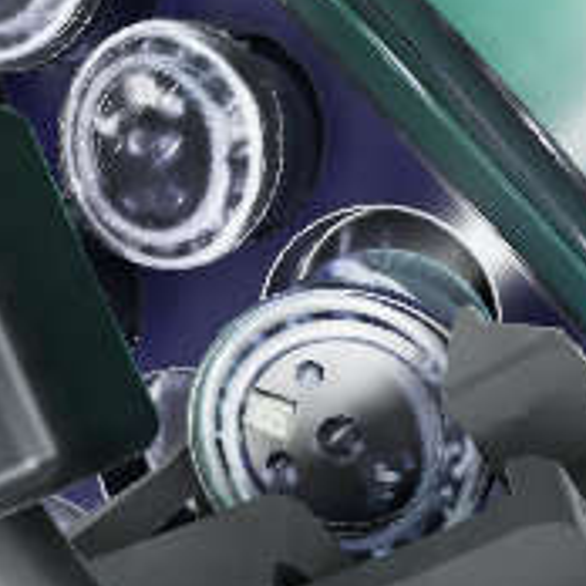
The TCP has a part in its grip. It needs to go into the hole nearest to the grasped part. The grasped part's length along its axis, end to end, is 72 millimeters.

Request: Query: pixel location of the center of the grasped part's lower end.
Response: [383, 362]

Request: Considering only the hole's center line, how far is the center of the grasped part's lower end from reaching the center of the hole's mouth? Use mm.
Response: Hard to tell at this size: probably 0 to 23 mm. A closer look would settle it.

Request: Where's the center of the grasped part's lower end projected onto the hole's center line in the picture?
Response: [372, 330]

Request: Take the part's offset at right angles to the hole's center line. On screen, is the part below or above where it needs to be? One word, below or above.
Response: below

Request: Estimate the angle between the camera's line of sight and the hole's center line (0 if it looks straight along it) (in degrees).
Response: 16.4

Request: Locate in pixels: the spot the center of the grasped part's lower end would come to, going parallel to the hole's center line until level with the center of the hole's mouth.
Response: [387, 356]

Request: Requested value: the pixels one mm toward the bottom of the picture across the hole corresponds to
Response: 3.1

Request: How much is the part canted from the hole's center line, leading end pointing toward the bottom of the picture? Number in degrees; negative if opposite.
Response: 0.7

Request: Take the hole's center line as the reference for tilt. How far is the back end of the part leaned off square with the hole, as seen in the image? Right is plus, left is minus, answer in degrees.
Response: 2.0°

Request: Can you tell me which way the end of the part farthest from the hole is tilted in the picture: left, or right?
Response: Right

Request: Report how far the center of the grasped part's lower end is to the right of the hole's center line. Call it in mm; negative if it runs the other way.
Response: 3.6

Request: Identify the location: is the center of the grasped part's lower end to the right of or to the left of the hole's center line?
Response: Right

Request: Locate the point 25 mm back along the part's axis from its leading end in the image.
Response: [370, 385]
